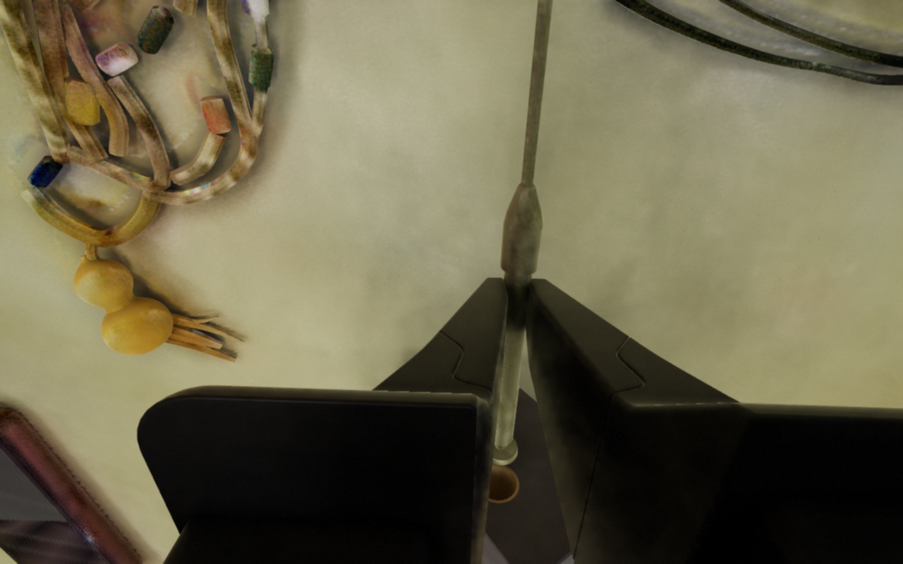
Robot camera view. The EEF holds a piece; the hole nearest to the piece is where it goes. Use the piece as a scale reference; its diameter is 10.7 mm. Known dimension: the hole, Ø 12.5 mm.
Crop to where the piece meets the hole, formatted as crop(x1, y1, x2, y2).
crop(440, 330, 670, 560)
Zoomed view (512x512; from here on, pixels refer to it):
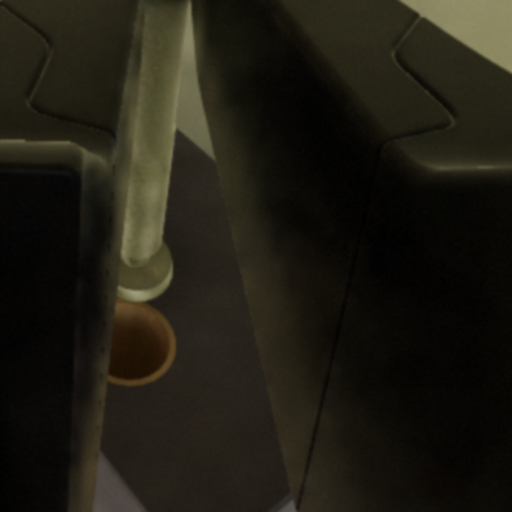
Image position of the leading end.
[133, 274]
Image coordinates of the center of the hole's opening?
[126, 340]
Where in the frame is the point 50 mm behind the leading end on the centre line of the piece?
[159, 8]
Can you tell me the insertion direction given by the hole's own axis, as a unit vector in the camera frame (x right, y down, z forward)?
[0.00, 0.86, 0.50]
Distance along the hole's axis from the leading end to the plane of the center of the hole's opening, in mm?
12 mm
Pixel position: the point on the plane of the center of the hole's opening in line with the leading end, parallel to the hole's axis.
[128, 331]
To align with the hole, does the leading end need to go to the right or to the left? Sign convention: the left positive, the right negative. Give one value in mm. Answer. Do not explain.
0
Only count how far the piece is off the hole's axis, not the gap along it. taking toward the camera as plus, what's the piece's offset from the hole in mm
-2 mm
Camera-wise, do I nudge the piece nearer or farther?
nearer
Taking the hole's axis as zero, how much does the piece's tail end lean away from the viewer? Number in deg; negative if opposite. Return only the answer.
-5
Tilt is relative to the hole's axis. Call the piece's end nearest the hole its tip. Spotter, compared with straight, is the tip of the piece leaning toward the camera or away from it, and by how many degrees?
Away from the camera, 5°
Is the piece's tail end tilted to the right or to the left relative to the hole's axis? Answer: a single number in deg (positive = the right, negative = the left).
0
